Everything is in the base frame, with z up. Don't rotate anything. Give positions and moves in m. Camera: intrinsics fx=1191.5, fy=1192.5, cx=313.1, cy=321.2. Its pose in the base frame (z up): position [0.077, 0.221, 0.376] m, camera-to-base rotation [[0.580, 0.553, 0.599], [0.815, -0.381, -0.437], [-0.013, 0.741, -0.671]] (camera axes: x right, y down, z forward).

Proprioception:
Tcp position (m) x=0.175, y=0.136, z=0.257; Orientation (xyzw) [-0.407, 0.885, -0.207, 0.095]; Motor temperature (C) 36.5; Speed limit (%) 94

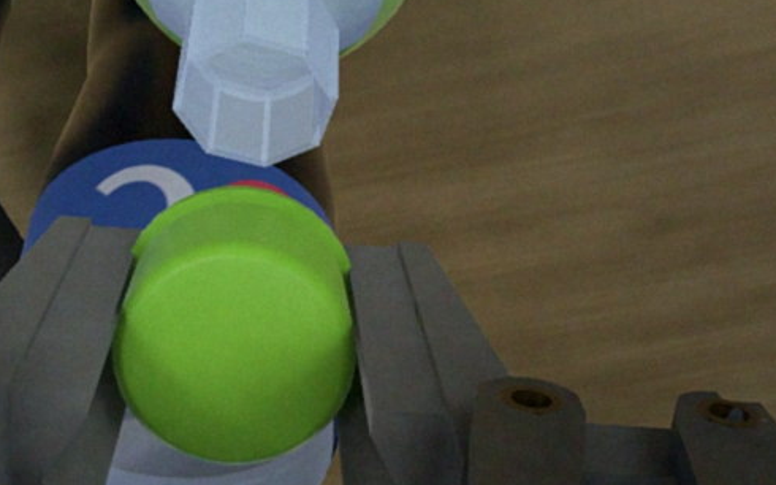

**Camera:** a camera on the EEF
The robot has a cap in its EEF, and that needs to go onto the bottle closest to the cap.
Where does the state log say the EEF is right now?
x=0.175, y=0.136, z=0.257

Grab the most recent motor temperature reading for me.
36.5 C

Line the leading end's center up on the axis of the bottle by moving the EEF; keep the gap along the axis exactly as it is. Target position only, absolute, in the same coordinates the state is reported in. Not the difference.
x=0.174, y=0.137, z=0.257
